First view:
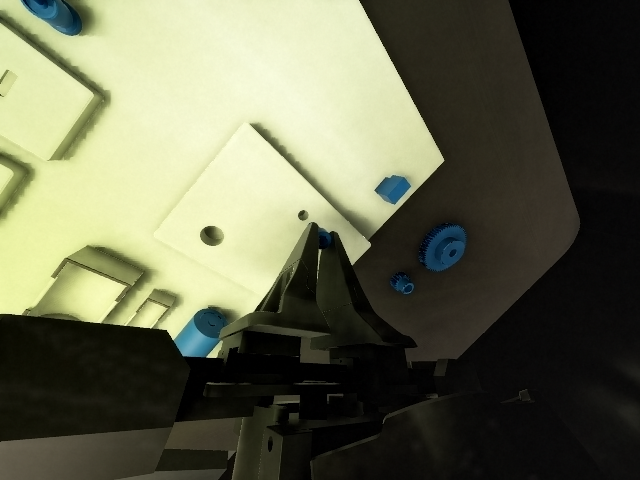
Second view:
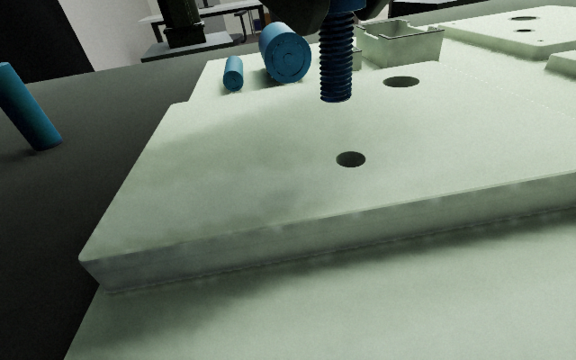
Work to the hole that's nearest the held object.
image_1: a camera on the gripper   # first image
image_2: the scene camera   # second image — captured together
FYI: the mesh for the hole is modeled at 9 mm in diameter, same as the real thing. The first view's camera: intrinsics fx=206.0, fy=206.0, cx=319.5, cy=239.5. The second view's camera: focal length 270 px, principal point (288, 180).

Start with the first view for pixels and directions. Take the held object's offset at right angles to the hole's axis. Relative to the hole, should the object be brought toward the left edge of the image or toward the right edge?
It should be brought toward the left edge.
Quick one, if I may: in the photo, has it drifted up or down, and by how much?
Down, 3 mm
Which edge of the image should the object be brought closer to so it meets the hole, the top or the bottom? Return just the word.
top
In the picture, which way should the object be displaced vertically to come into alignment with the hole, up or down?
Up
